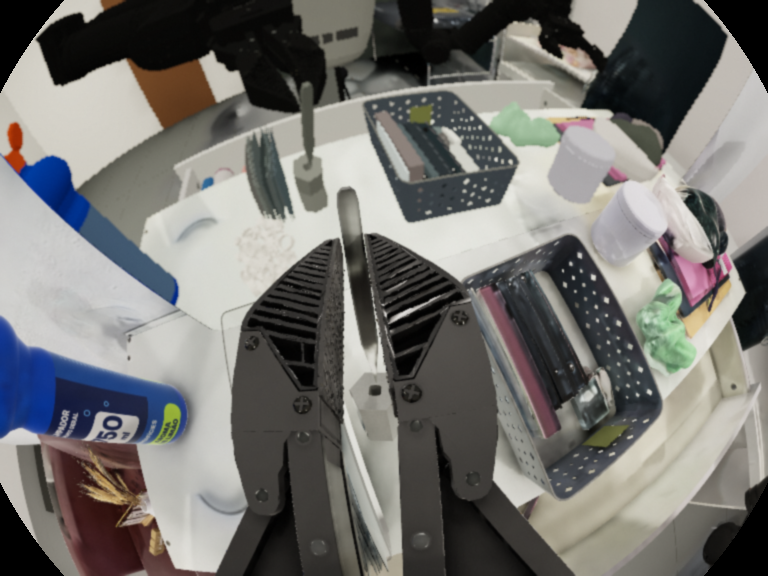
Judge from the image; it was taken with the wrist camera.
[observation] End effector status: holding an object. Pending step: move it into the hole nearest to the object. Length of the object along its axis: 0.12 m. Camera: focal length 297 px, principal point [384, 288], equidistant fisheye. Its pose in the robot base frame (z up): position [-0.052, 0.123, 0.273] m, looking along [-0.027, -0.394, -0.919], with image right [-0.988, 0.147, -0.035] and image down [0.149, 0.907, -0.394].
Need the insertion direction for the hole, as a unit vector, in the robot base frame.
[0.00, 0.51, -0.86]
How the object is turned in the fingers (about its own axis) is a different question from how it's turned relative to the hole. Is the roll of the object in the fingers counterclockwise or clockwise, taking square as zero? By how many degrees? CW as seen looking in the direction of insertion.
Hard to tell from this view: somewhere between 24° clockwise and 4° counterclockwise. I'd look again from closer, or from another side.
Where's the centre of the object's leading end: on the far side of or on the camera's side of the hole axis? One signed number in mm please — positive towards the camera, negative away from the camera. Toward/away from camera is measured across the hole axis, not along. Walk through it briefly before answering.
Leading end at [376, 378], hole at [375, 390]
Gap along the axis ≈ 9.3 mm
Pushed straight in, it lands at [377, 386]
Its miss has a component of 2.9 px away from the camera
Scale that way ≈ 1.24 px/mm
Offset = 2.9 / 1.24 = 2.3 mm
Answer: -2.3
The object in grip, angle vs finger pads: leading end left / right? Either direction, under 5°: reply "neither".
neither
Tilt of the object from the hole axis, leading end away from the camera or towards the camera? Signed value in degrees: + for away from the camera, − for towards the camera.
2
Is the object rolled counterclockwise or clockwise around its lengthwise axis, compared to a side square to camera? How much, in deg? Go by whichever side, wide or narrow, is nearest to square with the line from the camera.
Unclear from this view: probably between 11° clockwise and 17° counterclockwise. I'd look again from closer, or from another side.
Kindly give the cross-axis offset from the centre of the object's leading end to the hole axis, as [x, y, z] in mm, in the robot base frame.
[2.1, 2.2, 1.3]
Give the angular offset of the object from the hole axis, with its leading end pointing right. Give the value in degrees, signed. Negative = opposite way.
-1
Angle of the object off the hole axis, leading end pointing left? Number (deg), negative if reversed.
1
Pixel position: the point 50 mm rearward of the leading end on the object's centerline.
[366, 322]
